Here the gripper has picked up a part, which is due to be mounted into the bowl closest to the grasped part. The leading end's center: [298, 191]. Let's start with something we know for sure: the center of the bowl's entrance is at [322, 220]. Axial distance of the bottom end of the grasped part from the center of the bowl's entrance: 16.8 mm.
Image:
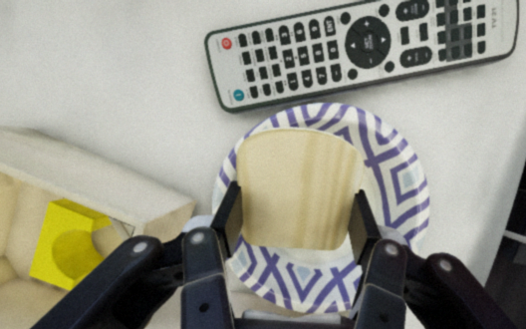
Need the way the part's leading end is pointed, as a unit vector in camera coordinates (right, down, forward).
[-0.01, -0.43, 0.90]
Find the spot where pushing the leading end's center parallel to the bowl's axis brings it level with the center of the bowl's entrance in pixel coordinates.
[297, 186]
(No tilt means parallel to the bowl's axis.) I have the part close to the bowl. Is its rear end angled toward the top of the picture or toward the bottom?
Bottom
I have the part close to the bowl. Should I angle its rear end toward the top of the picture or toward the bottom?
Top
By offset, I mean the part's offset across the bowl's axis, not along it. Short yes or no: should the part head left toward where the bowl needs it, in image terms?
No
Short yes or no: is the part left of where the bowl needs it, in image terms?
Yes
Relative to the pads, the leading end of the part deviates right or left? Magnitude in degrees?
left, 0.1 deg
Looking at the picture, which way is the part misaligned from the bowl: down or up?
Up
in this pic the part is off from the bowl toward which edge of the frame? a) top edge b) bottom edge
a
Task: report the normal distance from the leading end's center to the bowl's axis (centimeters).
2.87 cm
